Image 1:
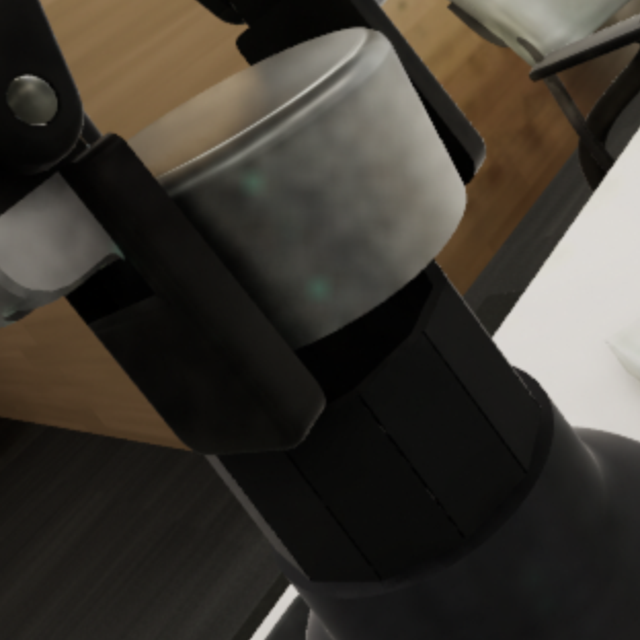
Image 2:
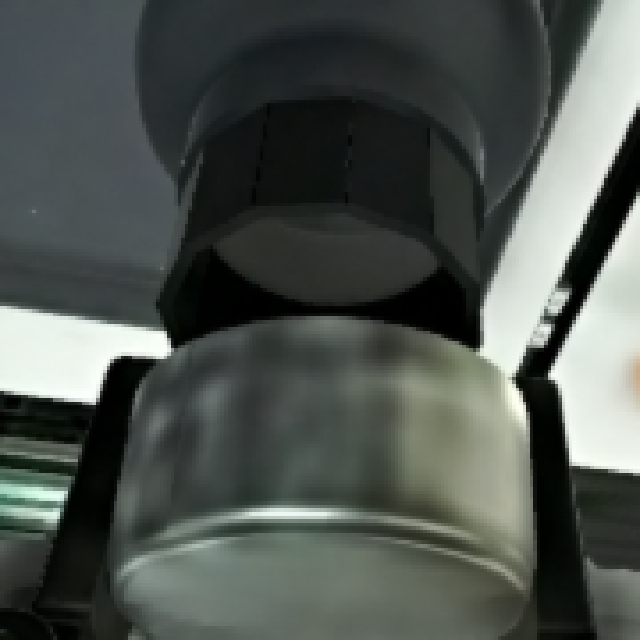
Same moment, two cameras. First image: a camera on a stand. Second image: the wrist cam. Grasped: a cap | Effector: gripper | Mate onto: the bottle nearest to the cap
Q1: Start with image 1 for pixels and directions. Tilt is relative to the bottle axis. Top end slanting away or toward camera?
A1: toward
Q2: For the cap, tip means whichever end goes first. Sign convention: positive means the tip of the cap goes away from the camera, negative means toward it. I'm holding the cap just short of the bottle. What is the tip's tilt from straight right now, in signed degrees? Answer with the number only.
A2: 6
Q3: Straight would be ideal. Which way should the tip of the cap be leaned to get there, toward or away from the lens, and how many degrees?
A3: Toward the lens, 6°
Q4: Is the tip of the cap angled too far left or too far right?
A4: Too far left
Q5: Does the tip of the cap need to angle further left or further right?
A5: Further right
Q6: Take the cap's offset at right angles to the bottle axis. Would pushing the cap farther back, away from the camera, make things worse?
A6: No
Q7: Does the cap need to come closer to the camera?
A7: No.
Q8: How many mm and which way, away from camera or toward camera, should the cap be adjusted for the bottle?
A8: 2.6 mm away from the camera.
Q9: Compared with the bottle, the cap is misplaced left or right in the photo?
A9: Right
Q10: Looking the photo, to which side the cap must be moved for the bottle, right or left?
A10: Left
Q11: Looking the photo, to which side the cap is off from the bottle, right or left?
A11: Right
